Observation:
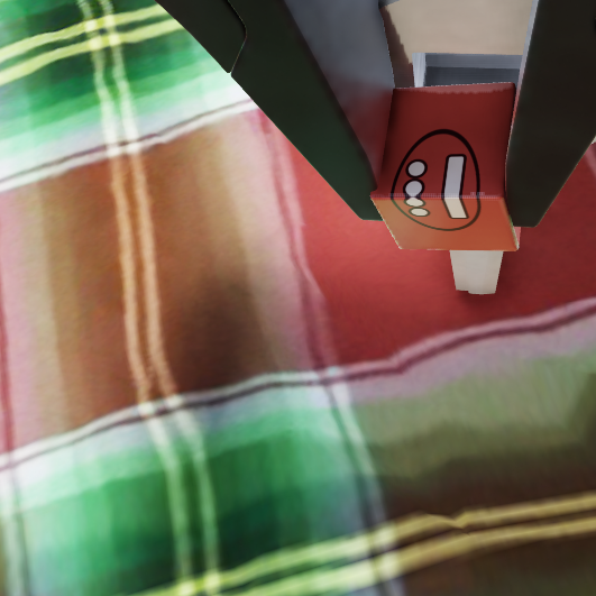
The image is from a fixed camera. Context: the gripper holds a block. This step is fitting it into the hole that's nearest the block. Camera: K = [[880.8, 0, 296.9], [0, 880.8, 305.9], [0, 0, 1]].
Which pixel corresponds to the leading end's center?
[460, 117]
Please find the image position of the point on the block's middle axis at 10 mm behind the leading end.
[452, 178]
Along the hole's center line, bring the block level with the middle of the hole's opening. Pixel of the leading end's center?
[464, 83]
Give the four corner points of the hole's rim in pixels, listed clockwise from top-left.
[411, 52], [546, 55], [537, 126], [418, 121]
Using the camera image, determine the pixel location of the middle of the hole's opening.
[477, 91]
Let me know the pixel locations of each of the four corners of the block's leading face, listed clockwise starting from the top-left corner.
[386, 86], [515, 79], [529, 145], [413, 149]
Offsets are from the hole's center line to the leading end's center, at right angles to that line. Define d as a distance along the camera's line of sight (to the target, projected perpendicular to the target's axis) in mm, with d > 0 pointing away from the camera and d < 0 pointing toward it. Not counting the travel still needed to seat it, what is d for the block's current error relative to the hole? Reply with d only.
-1.5
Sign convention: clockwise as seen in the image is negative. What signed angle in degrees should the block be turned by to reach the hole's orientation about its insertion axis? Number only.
-9
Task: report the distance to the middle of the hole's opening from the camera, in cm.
13.7 cm
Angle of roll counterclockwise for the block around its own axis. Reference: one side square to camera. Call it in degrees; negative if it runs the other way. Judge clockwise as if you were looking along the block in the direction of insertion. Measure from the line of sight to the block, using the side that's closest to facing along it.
14
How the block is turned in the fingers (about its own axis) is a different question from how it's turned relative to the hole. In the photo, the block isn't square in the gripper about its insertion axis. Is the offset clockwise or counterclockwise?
Counterclockwise
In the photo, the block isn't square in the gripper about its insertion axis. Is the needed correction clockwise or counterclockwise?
Clockwise
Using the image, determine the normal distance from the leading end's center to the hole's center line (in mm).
2.6 mm
